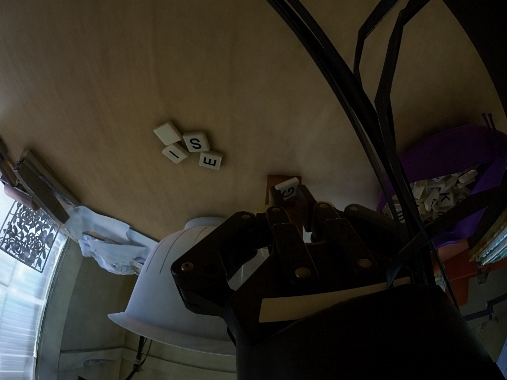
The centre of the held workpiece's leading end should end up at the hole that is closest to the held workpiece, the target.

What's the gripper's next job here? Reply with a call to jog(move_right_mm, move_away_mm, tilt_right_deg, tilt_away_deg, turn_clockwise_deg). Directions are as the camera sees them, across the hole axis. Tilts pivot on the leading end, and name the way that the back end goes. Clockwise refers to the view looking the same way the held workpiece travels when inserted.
jog(-0.4, 0.0, 1, -1, 32)

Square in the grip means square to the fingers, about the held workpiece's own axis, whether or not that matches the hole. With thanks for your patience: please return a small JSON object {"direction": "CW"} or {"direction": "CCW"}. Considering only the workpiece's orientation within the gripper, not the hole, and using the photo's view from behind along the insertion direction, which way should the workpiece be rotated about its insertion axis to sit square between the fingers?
{"direction": "CW"}

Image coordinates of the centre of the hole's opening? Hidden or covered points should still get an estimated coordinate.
x=284, y=203

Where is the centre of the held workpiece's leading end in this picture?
x=285, y=197

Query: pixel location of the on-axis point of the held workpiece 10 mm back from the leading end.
x=286, y=190

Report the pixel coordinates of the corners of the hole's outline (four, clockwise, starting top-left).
x=272, y=199, x=296, y=201, x=296, y=207, x=271, y=206

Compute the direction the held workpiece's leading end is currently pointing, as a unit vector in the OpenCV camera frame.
[0.05, 0.61, 0.79]

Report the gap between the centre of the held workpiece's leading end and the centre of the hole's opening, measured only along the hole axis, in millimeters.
9.3 mm

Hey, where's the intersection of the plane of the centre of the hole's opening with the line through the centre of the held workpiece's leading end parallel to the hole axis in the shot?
x=284, y=203
